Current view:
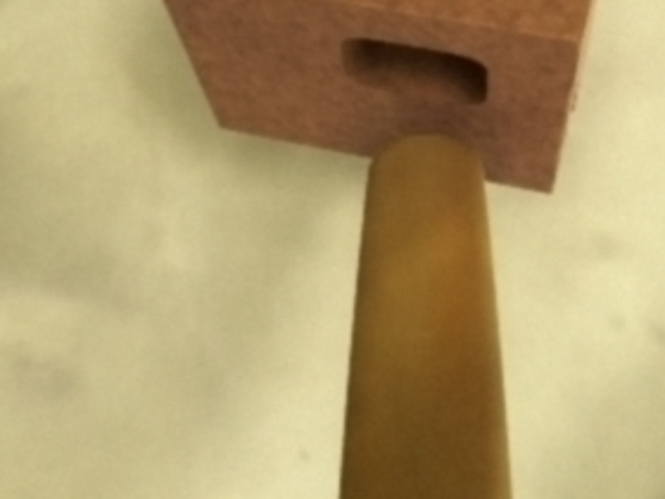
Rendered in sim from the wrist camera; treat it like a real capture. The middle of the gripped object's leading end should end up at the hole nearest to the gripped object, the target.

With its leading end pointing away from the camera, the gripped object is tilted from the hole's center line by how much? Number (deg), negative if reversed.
15
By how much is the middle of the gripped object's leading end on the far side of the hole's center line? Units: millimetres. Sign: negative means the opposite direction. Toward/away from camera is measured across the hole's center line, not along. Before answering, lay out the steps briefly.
Leading end at (425, 152), hole at (414, 72)
Gap along the axis ≈ 7.7 mm
Pushed straight in, it lands at (436, 119)
Its miss has a component of 37.6 px further from the camera
Scale that way ≈ 3.25 px/mm
Offset = 37.6 / 3.25 = 11.6 mm
=> 11.6
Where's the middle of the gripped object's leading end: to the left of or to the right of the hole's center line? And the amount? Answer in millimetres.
6.5 mm right
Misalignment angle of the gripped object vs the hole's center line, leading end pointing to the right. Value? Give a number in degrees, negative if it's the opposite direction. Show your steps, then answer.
Leading end at (425, 152)
50 mm back along its center line: (425, 387)
If it were straight, that would be at (348, 402)
The difference has a component of 64.7 px to the right
At about 6.34 px/mm, that's 64.7 / 6.34 = 10.2 mm
Its tail end leans asin(10.2 / 50) = 12° that way, so its leading end points to the left
=> -12
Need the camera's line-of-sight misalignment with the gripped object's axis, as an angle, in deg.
45
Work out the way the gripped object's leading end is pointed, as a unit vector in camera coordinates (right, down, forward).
[0.02, -0.81, 0.59]
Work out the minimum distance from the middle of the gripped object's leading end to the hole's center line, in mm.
13.3
